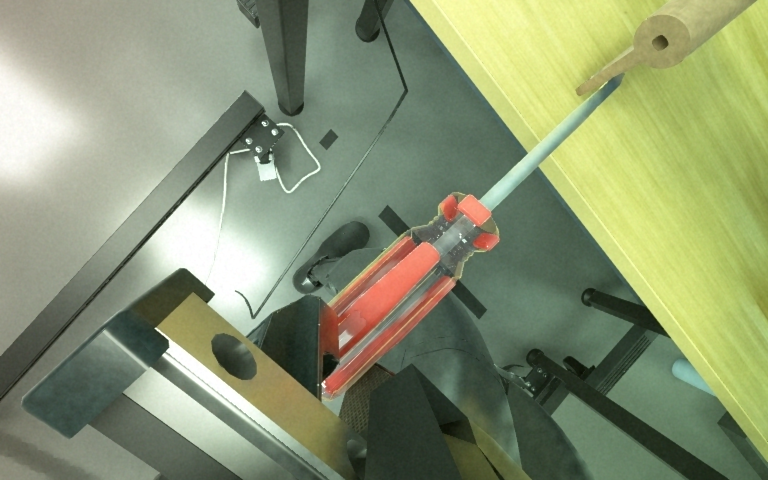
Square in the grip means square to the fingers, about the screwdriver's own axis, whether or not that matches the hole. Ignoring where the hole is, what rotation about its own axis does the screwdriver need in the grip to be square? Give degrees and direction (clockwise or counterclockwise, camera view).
15° clockwise

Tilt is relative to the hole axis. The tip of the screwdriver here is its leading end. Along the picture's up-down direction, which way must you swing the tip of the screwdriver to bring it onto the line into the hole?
Downward
